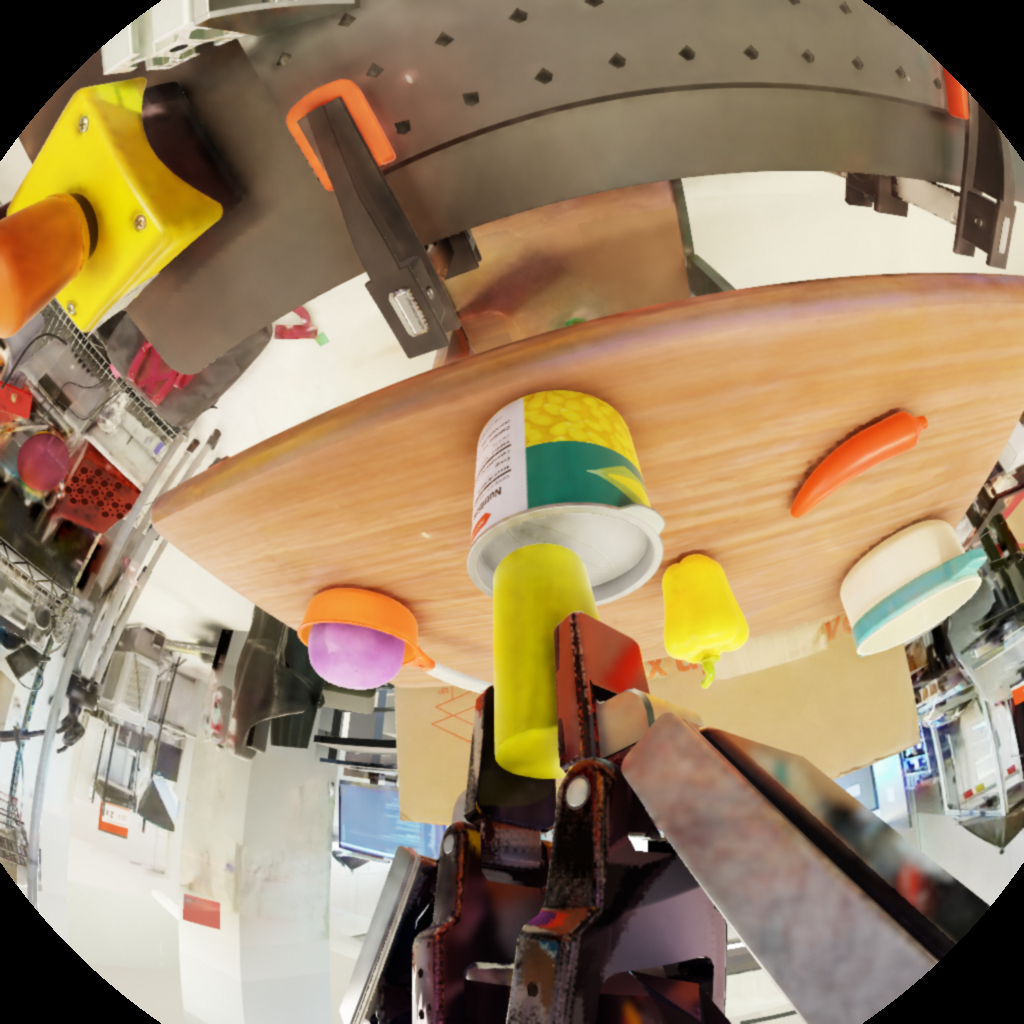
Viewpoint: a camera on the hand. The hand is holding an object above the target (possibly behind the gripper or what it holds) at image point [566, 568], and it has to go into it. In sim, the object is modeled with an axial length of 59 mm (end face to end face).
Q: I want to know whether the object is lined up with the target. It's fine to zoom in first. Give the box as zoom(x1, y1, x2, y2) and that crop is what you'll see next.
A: zoom(340, 430, 790, 880)
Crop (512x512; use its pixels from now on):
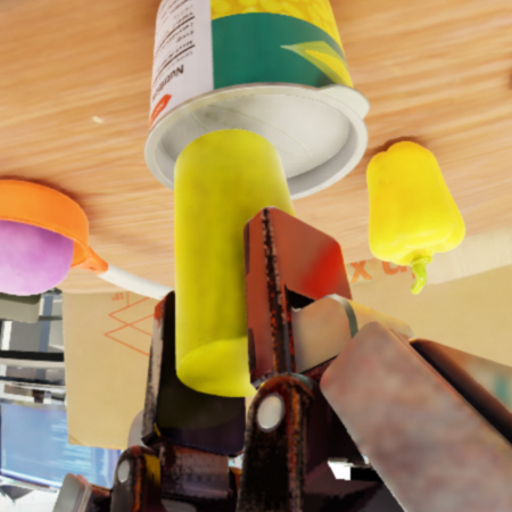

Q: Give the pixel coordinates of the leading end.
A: (228, 171)

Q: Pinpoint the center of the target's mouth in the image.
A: (257, 158)

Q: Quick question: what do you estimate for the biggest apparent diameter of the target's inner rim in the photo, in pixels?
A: 201 px

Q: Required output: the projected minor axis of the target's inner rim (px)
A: 105 px

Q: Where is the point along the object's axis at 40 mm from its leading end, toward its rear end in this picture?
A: (242, 291)

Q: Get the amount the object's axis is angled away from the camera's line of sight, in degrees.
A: 42°

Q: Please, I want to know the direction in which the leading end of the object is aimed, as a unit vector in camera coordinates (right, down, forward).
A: [-0.03, -0.54, 0.84]

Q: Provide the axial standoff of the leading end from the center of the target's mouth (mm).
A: 6.8 mm

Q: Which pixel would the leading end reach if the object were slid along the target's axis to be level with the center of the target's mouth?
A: (227, 150)

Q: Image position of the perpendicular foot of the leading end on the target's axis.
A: (259, 178)

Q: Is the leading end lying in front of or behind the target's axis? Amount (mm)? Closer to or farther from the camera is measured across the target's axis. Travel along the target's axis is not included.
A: in front, 5.6 mm

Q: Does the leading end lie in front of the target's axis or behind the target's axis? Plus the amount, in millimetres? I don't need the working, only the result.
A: in front, 5.6 mm

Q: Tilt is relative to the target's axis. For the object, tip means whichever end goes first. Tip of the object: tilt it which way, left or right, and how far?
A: 4° to the right

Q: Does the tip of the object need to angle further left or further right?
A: Further right

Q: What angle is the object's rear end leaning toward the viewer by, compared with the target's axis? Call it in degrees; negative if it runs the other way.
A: 18

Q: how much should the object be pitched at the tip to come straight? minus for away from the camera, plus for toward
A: +18°

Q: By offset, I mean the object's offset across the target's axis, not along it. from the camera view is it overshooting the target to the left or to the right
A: to the left

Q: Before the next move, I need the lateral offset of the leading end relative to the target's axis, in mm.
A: 10.2 mm
